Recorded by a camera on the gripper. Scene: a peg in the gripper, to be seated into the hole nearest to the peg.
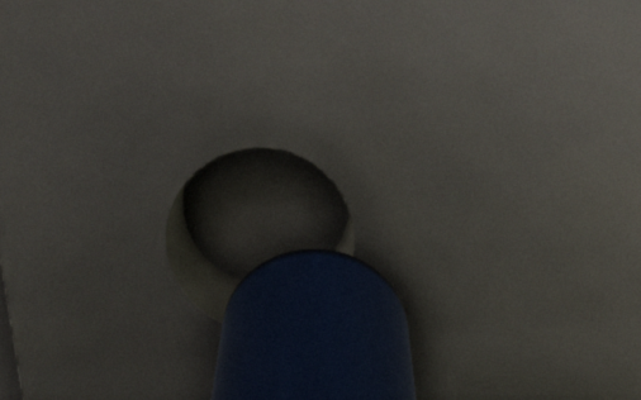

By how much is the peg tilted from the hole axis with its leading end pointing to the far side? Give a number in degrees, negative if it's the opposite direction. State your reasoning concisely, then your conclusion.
If it were straight, the peg would be seen about 20° from end-on
It's seen about 31° from end-on
Its rear end leans 31 - 20 = 11° to the far side, so its leading end points to the near side
Final answer: -11
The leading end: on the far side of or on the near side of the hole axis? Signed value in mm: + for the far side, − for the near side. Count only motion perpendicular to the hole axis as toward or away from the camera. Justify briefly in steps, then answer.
Leading end at (315, 329), hole at (260, 240)
Gap along the axis ≈ 5.0 mm
Pushed straight in, it lands at (315, 310)
Its miss has a component of 65.4 px to the far side
Scale that way ≈ 10.79 px/mm
Offset = 65.4 / 10.79 = 6.1 mm
Final answer: 6.1
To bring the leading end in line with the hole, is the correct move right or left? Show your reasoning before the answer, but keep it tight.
Leading end at (315, 329), hole at (260, 240)
Gap along the axis ≈ 5.0 mm
Pushed straight in, it lands at (315, 310)
Its miss has a component of 60.1 px right
Scale that way ≈ 11.07 px/mm
Offset = 60.1 / 11.07 = 5.4 mm
Final answer: left
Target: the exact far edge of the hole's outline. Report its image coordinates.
(253, 331)
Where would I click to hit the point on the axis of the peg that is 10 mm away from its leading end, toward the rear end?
(313, 397)
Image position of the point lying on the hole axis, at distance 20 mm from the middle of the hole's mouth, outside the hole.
(247, 317)
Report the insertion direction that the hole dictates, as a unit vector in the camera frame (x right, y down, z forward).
[0.02, -0.09, 1.00]
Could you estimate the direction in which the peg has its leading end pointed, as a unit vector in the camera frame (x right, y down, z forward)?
[0.03, -0.28, 0.96]
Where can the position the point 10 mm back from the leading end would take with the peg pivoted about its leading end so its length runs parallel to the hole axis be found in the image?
(315, 375)
